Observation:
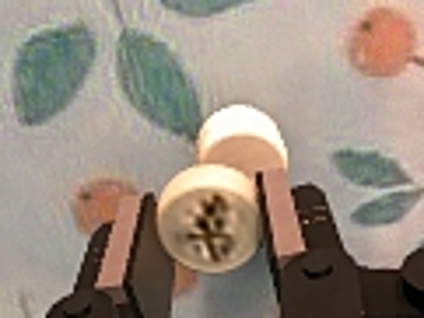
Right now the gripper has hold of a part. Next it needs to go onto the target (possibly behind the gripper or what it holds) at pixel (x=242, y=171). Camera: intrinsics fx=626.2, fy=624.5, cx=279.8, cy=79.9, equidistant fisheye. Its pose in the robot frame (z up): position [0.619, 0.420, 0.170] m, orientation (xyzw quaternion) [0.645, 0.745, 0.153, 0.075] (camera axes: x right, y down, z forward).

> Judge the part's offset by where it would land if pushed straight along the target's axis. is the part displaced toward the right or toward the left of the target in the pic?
toward the left
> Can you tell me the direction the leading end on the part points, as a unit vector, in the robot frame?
[0.03, 0.01, -1.00]
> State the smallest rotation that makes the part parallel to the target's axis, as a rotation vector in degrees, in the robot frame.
[-1, 2, 0]
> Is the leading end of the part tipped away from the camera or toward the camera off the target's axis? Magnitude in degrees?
2° away
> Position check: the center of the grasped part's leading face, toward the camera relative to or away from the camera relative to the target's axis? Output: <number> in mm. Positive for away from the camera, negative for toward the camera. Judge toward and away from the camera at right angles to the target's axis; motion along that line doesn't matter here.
-2.3
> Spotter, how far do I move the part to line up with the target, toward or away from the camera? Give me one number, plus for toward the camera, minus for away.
-2.3 mm
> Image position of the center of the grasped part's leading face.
(212, 209)
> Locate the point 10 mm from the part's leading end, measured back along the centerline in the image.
(211, 231)
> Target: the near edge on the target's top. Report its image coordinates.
(242, 130)
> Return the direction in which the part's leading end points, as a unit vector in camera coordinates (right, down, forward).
[-0.08, -0.29, 0.95]
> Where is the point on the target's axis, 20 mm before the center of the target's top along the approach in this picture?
(245, 210)
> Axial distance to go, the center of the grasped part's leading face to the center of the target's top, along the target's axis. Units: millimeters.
23.2 mm
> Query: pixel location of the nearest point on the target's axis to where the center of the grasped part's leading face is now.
(245, 216)
